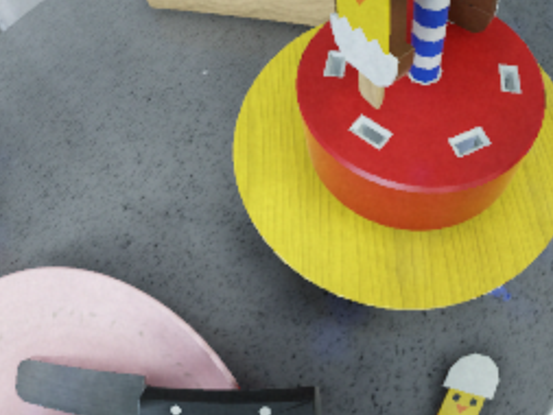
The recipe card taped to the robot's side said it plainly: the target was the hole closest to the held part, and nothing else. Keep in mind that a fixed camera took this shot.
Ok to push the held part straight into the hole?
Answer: Not yet. Turn the held part 12° counterclockwise, as seen from its rear end. Then push it straight in.
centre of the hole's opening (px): [370, 131]
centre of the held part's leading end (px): [370, 101]
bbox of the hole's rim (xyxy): [352, 118, 388, 145]
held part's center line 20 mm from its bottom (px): [371, 56]
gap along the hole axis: 17.6 mm
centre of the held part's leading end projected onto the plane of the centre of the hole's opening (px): [370, 132]
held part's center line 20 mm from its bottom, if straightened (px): [370, 58]
